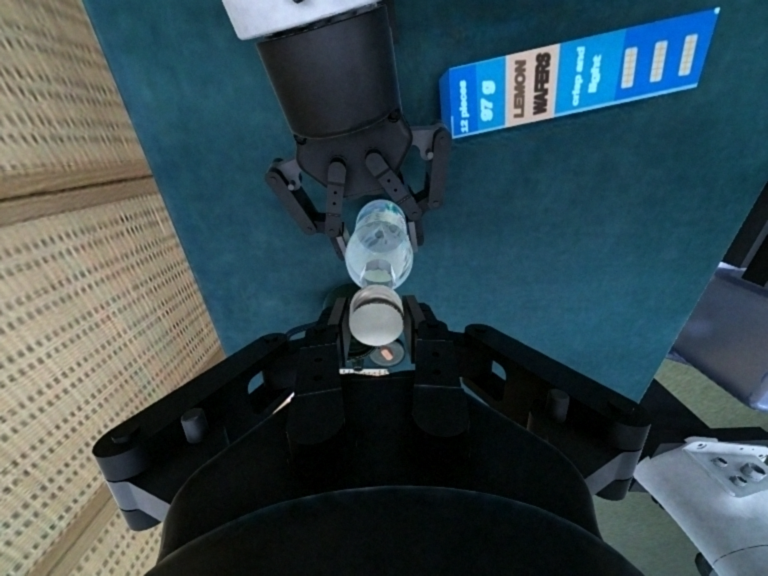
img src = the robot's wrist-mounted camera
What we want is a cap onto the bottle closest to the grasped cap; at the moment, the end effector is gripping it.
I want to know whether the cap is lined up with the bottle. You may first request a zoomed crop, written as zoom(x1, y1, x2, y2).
zoom(320, 240, 420, 340)
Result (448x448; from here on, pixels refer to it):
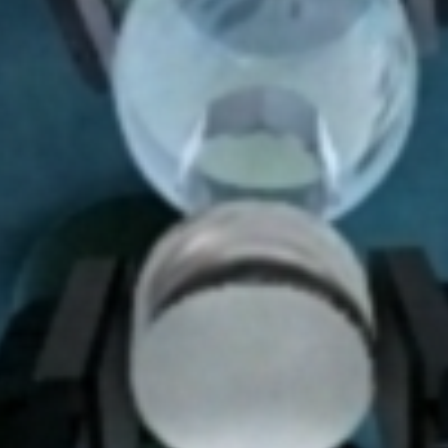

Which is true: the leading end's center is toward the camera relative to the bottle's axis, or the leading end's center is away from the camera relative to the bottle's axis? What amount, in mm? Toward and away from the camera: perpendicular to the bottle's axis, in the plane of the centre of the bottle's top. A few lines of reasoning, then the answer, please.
Leading end at (251, 296), bottle at (258, 197)
Gap along the axis ≈ 31.5 mm
Pushed straight on, it lands at (258, 188)
Its miss has a component of 9.0 px toward the camera
Scale that way ≈ 5.67 px/mm
Offset = 9.0 / 5.67 = 1.6 mm
=> Toward, 1.6 mm

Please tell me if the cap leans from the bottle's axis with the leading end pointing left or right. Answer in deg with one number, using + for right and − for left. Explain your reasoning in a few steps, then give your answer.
Leading end at (251, 296)
10 mm back along its center line: (253, 339)
If it were straight, that would be at (248, 338)
The difference has a component of 4.8 px right
At about 7.9 px/mm, that's 4.8 / 7.9 = 0.6 mm
Its tail end leans asin(0.6 / 10) = 3° that way, so its leading end points left
=> -3

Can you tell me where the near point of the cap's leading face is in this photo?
(258, 198)

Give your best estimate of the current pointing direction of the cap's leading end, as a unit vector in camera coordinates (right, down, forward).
[-0.05, -0.49, 0.87]

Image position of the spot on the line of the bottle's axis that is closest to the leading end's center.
(251, 306)
